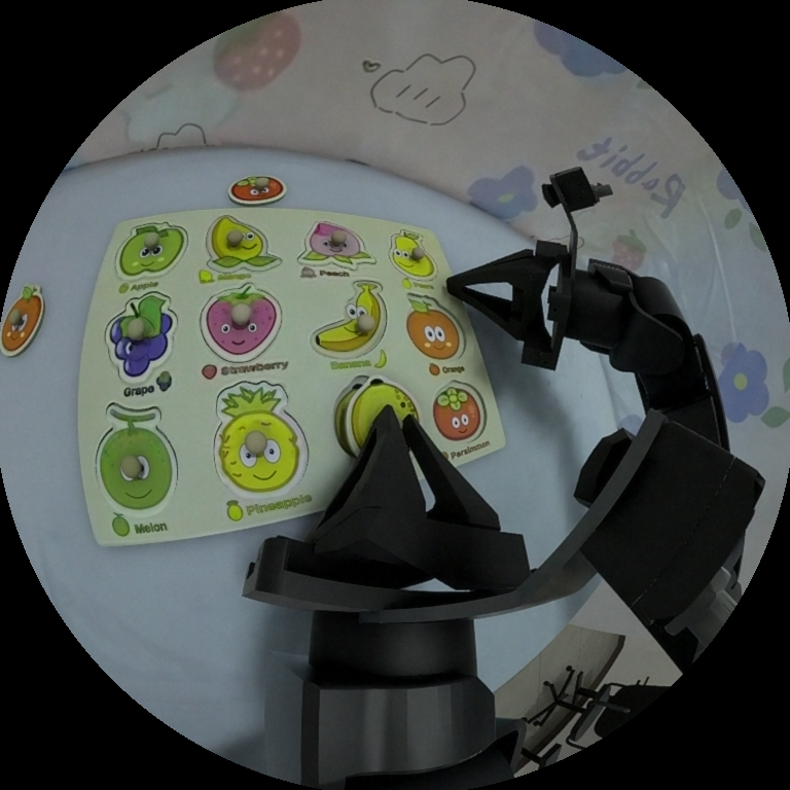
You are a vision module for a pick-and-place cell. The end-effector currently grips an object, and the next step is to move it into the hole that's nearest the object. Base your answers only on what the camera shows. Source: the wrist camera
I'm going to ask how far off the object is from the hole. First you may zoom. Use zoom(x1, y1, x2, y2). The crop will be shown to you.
zoom(250, 290, 460, 500)
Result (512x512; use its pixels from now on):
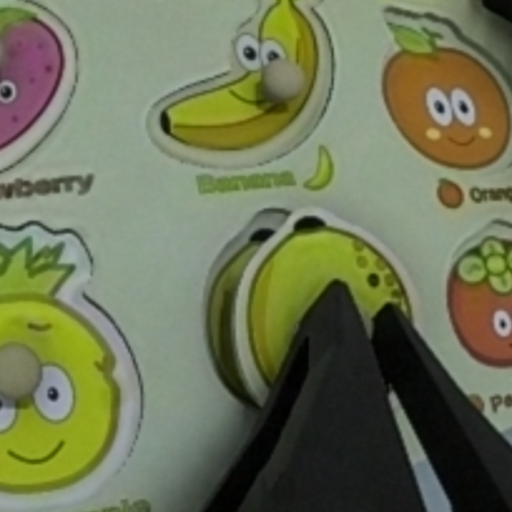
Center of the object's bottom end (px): x=328, y=329
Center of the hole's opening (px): x=298, y=321
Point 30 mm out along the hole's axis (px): x=354, y=296
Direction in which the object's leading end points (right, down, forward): [-0.44, 0.20, 0.88]
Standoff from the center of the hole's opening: 8.6 mm
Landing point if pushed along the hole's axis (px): x=314, y=335
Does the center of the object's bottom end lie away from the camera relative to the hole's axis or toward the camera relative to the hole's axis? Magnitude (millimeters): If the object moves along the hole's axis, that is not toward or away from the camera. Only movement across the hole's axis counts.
Away, 2.6 mm
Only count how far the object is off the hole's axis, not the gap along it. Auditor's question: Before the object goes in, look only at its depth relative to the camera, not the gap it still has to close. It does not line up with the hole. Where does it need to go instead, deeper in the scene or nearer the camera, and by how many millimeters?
Nearer the camera, 2.6 mm
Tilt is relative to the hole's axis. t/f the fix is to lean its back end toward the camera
false
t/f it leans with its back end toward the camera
true
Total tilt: 4°
